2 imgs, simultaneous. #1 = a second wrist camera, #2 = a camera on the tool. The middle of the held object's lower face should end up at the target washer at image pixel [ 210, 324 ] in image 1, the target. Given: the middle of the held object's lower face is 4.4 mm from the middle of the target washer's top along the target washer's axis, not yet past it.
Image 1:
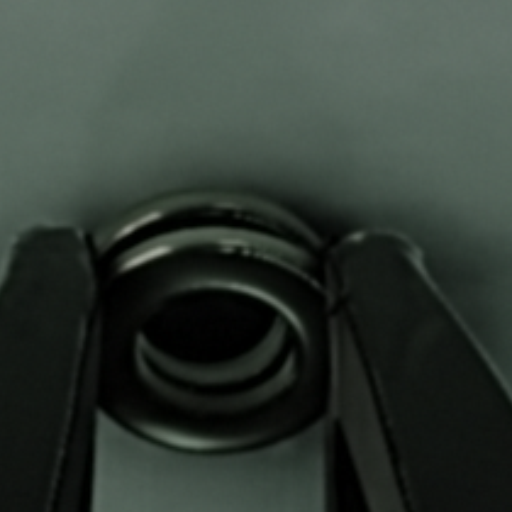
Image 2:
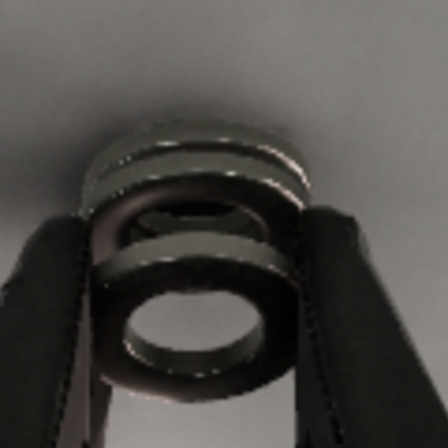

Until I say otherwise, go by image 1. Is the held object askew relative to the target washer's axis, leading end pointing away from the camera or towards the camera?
towards

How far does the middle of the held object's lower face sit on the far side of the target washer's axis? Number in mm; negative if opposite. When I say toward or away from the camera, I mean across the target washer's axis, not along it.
-1.9
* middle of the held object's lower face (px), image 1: [215, 336]
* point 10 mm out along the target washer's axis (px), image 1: [210, 406]
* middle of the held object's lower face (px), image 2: [193, 309]
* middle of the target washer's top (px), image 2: [195, 239]
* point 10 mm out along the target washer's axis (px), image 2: [199, 378]
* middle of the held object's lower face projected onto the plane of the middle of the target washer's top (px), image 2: [192, 251]
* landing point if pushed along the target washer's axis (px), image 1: [215, 301]

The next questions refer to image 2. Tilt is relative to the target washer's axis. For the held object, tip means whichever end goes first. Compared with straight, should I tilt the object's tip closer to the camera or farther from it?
Closer to the camera.

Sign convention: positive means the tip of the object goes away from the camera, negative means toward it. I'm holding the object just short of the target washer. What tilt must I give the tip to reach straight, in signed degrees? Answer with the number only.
-7

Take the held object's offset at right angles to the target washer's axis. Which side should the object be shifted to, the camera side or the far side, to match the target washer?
The camera side, 1.9 mm.

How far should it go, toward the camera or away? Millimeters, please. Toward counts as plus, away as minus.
+1.9 mm
